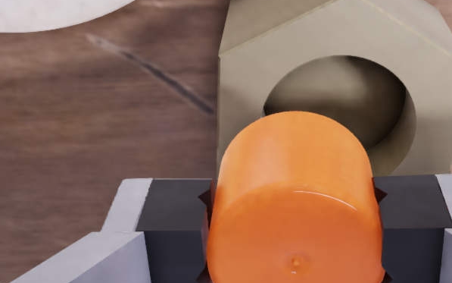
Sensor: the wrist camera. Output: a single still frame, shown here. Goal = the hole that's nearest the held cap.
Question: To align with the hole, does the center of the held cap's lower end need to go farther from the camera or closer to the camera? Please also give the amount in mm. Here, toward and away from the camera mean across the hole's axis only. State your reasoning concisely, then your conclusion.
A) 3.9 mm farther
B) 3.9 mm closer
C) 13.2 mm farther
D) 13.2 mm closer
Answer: Leading end at (294, 179), hole at (337, 127)
Gap along the axis ≈ 25.4 mm
Pushed straight in, it lands at (293, 114)
Its miss has a component of 16.8 px closer to the camera
Scale that way ≈ 4.28 px/mm
Offset = 16.8 / 4.28 = 3.9 mm
=> A
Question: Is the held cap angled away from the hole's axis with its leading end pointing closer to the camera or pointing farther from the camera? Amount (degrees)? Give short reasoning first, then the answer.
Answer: Leading end at (294, 179)
20 mm back along its center line: (295, 246)
If it were straight, that would be at (296, 250)
The difference has a component of 3.8 px closer to the camera
At about 5.35 px/mm, that's 3.8 / 5.35 = 0.7 mm
Its tail end leans asin(0.7 / 20) = 2° that way, so its leading end points farther from the camera
=> farther, 2°
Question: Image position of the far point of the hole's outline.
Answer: (341, 192)
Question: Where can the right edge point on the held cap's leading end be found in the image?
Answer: (371, 174)
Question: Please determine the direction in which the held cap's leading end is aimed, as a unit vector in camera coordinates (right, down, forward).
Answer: [0.06, -0.46, 0.89]
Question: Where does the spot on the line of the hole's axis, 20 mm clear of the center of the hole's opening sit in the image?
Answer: (344, 178)
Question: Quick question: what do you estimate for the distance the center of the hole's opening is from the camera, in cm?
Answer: 14.7 cm
